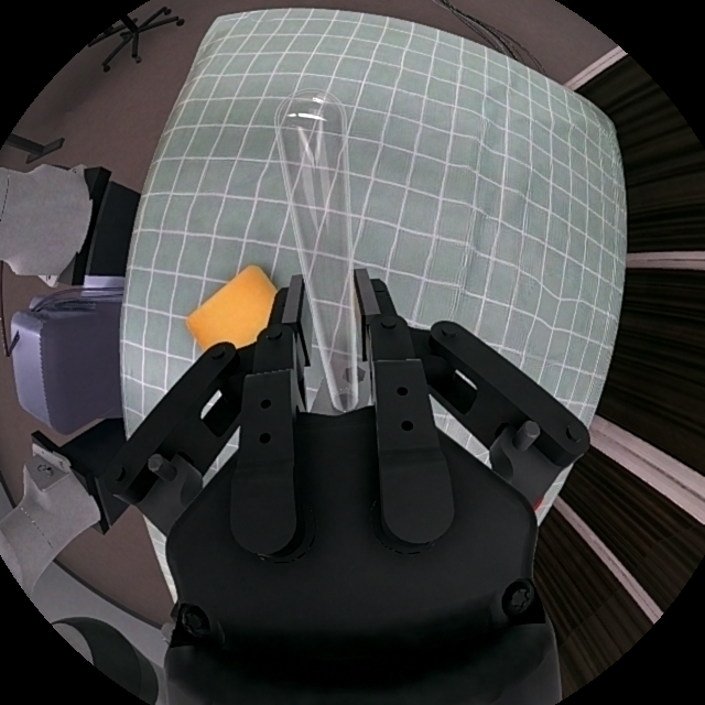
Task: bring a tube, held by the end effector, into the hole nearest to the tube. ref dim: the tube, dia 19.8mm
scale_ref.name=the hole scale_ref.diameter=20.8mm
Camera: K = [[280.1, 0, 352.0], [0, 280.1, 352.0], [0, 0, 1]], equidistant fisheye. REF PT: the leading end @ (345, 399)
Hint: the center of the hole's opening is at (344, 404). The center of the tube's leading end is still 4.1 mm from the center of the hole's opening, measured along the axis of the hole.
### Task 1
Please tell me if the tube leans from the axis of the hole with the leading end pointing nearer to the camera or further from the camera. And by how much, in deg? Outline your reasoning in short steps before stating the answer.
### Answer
Leading end at (345, 399)
50 mm back along its center line: (340, 367)
If it were straight, that would be at (338, 353)
The difference has a component of 12.6 px nearer to the camera
At about 1.16 px/mm, that's 12.6 / 1.16 = 10.9 mm
Its tail end leans asin(10.9 / 50) = 13° that way, so its leading end points further from the camera
Final answer: Further, 13°

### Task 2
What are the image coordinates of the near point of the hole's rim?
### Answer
(346, 415)

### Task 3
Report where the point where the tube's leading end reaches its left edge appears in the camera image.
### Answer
(332, 401)

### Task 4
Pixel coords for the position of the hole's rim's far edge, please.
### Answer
(342, 393)

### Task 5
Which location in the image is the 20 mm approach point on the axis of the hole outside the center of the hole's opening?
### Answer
(341, 388)

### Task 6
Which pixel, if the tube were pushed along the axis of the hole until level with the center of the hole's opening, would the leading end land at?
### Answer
(345, 402)

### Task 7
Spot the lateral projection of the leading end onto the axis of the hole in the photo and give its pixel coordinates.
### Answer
(343, 401)
